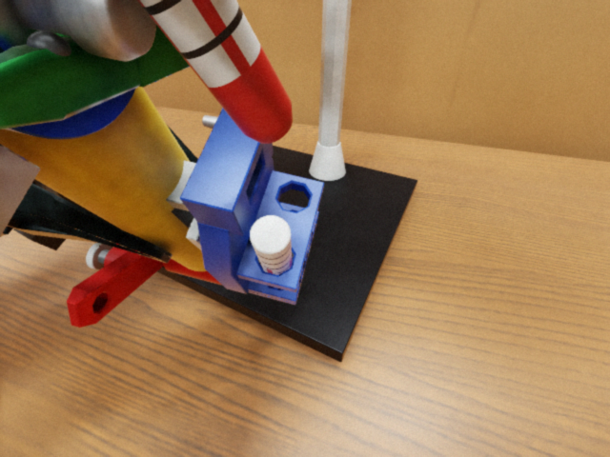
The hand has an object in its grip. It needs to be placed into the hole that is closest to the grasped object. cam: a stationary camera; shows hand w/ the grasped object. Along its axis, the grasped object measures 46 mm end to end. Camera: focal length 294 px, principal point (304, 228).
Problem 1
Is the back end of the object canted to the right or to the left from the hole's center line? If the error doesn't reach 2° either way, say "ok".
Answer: left

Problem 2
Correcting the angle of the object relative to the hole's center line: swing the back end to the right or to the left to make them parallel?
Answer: right

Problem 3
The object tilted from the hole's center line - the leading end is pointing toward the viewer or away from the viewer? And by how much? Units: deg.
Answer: 10° toward

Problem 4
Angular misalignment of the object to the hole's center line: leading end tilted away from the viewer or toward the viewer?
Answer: toward

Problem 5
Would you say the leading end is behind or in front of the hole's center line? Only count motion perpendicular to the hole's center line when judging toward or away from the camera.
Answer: in front

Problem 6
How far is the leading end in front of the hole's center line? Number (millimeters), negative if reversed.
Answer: 9

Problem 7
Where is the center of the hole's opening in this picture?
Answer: (294, 196)

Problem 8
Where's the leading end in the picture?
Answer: (274, 128)

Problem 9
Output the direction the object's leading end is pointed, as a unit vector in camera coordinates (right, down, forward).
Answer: [0.40, 0.45, 0.80]

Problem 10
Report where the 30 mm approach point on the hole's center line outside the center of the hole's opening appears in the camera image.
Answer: (293, 130)

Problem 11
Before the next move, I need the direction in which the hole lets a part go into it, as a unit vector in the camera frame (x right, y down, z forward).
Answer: [-0.03, 0.37, 0.93]

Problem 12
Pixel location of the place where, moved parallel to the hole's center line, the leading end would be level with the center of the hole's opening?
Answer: (284, 225)

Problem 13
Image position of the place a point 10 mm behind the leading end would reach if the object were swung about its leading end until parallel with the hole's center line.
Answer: (269, 77)
